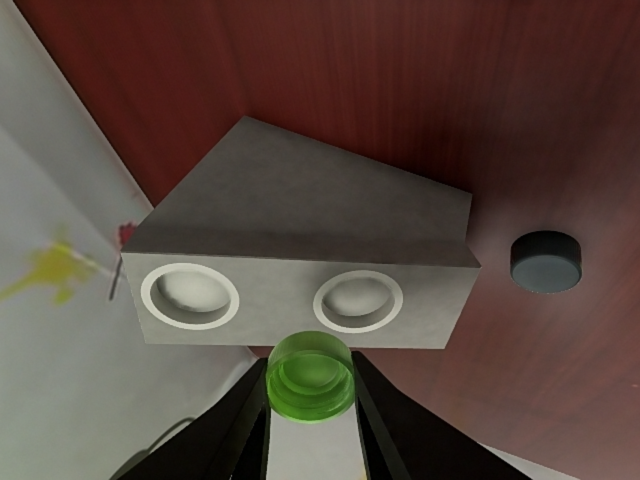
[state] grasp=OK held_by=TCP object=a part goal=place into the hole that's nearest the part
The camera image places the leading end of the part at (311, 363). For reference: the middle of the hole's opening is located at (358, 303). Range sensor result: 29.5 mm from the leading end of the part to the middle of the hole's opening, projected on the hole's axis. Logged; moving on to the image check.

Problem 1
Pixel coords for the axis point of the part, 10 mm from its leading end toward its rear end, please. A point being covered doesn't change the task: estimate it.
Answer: (311, 383)

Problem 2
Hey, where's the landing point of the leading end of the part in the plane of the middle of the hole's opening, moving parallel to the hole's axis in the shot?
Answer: (308, 304)

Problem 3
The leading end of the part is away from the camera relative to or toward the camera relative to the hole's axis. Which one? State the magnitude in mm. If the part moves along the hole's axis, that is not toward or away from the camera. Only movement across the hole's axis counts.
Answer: 3 mm toward

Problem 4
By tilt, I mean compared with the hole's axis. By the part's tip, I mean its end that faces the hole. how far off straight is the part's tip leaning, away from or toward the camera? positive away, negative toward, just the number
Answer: +15°

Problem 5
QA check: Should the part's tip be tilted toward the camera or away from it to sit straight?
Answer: The tip should be tilted 15° toward the camera.
